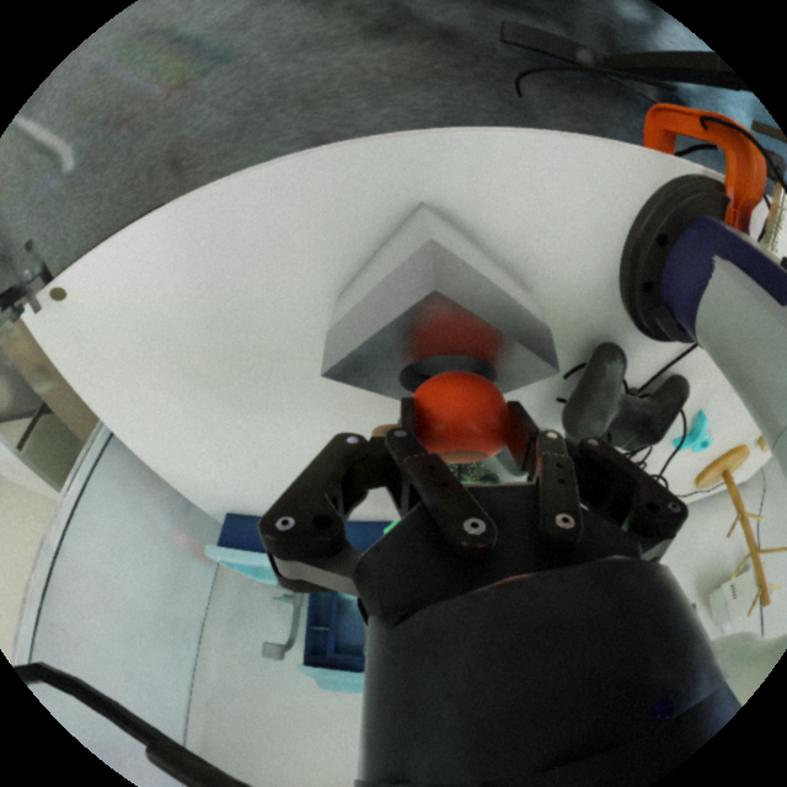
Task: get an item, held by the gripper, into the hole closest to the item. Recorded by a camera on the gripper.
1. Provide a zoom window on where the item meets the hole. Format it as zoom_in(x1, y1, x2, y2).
zoom_in(330, 310, 530, 510)
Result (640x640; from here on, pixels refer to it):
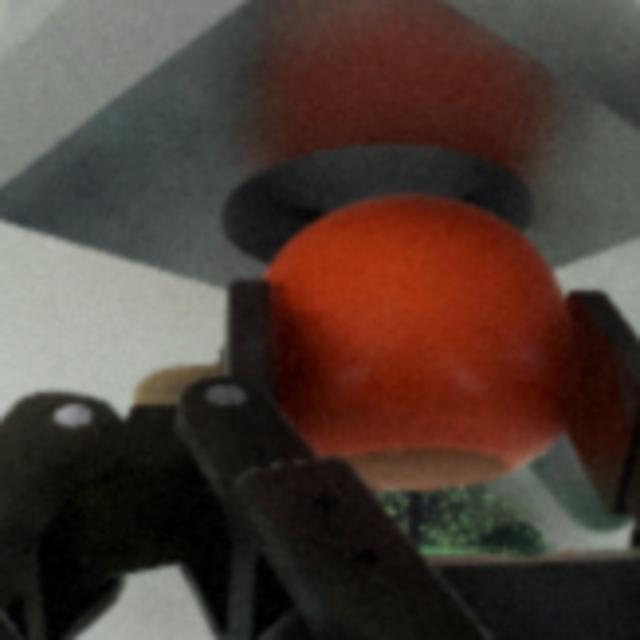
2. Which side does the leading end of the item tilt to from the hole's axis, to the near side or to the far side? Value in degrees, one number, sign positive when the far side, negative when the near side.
2
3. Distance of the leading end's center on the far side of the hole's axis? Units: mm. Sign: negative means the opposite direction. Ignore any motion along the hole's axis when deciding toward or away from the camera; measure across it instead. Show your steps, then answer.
Leading end at (405, 232), hole at (378, 221)
Gap along the axis ≈ 0.7 mm
Pushed straight in, it lands at (404, 229)
Its miss has a component of 9.3 px to the far side
Scale that way ≈ 2.35 px/mm
Offset = 9.3 / 2.35 = 4.0 mm
Answer: 4.0
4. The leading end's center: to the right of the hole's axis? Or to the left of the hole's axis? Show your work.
Leading end at (405, 232), hole at (378, 221)
Gap along the axis ≈ 0.7 mm
Pushed straight in, it lands at (404, 229)
Its miss has a component of 26.0 px right
Scale that way ≈ 5.55 px/mm
Offset = 26.0 / 5.55 = 4.7 mm
Answer: right
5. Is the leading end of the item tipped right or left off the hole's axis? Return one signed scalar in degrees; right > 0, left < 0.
1
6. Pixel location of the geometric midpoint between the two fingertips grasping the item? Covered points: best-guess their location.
(413, 332)
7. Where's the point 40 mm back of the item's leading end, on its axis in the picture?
(411, 449)
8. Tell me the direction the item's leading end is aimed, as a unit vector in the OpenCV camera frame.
[0.04, -0.91, 0.41]
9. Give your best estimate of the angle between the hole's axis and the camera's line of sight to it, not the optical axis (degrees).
65 degrees
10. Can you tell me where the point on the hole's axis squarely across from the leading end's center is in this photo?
(378, 225)
